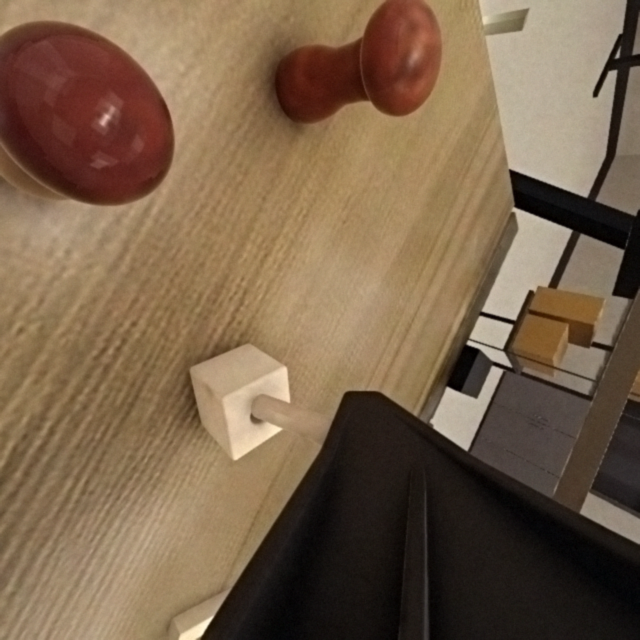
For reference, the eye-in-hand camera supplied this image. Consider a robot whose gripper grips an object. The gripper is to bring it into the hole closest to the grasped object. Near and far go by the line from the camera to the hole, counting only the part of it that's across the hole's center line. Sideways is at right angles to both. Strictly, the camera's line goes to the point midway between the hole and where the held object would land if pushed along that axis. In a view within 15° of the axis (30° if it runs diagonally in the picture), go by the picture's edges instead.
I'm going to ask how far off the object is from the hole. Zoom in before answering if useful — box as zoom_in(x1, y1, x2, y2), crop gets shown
zoom_in(220, 370, 330, 480)
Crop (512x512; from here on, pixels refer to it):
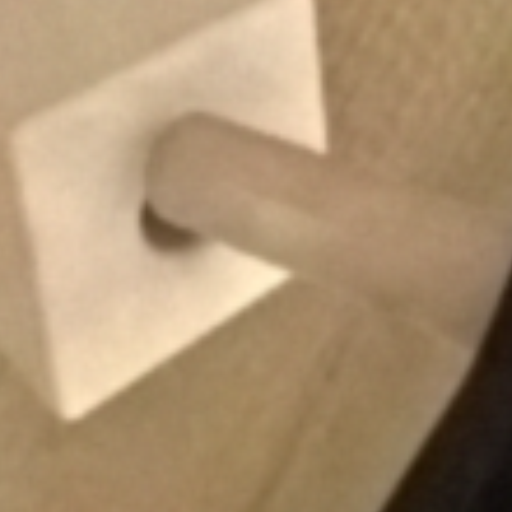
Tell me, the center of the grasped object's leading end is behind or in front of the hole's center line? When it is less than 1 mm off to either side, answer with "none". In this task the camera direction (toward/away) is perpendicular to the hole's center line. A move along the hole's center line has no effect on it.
In front
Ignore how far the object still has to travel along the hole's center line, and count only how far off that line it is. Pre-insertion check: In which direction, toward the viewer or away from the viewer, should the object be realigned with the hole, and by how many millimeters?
Away from the viewer, 5.6 mm
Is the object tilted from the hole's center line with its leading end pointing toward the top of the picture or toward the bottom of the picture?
Down
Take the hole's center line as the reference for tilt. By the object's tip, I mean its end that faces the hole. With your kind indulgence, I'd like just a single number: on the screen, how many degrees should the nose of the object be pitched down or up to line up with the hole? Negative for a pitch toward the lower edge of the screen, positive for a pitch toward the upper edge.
+13°
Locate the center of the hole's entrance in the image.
(197, 202)
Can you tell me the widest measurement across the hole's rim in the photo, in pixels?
130 px
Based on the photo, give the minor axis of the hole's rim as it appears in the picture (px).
81 px
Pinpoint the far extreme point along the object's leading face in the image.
(213, 189)
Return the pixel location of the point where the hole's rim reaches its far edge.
(227, 227)
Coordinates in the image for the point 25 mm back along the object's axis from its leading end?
(425, 257)
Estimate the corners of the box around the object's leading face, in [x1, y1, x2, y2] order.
[141, 109, 224, 219]
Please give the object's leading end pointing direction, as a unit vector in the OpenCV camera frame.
[-0.79, -0.10, 0.60]
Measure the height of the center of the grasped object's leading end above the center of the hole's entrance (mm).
1.4 mm
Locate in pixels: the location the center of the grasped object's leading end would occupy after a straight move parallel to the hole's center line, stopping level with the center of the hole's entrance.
(174, 156)
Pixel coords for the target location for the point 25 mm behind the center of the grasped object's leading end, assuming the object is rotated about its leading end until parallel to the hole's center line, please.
(387, 334)
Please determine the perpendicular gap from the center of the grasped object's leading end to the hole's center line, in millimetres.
5.9 mm
